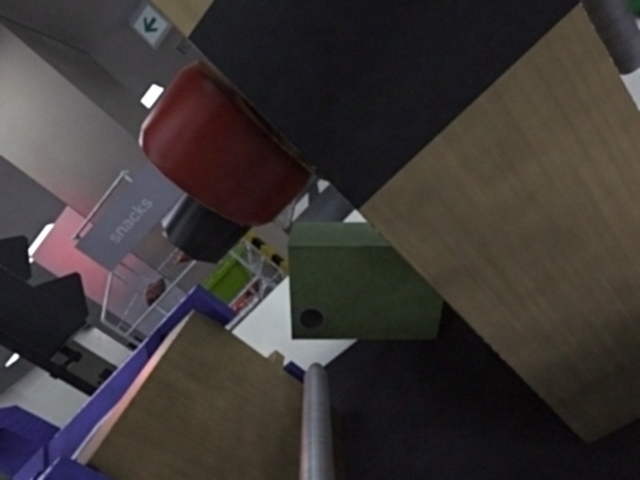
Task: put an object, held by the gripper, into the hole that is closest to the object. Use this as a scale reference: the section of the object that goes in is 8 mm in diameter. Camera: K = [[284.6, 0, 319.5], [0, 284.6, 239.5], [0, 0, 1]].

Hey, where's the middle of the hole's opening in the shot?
(311, 318)
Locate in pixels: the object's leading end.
(316, 368)
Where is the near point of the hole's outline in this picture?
(311, 308)
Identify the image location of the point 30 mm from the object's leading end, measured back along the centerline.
(316, 445)
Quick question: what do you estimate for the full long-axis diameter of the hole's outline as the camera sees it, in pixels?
24 px
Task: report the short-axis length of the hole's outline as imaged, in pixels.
20 px
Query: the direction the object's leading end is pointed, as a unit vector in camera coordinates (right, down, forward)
[-0.02, -0.21, 0.98]
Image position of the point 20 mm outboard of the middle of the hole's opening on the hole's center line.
(310, 354)
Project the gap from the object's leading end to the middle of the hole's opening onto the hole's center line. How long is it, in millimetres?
20 mm
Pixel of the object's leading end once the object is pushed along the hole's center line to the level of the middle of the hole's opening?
(316, 330)
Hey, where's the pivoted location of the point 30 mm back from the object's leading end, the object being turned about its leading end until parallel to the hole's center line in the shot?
(315, 459)
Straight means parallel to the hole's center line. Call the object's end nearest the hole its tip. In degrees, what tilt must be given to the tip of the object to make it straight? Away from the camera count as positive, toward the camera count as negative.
-9°
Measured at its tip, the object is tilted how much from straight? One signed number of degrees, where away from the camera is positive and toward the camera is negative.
+9°
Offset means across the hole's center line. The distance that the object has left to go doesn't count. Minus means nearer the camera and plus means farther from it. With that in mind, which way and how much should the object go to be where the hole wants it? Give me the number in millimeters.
-6 mm
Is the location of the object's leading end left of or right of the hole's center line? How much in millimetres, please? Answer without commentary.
Right, 2 mm
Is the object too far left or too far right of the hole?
right
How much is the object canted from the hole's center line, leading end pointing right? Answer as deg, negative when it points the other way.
-1
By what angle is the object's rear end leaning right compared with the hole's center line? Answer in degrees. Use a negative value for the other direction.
1
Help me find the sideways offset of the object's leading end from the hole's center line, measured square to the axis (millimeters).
6 mm
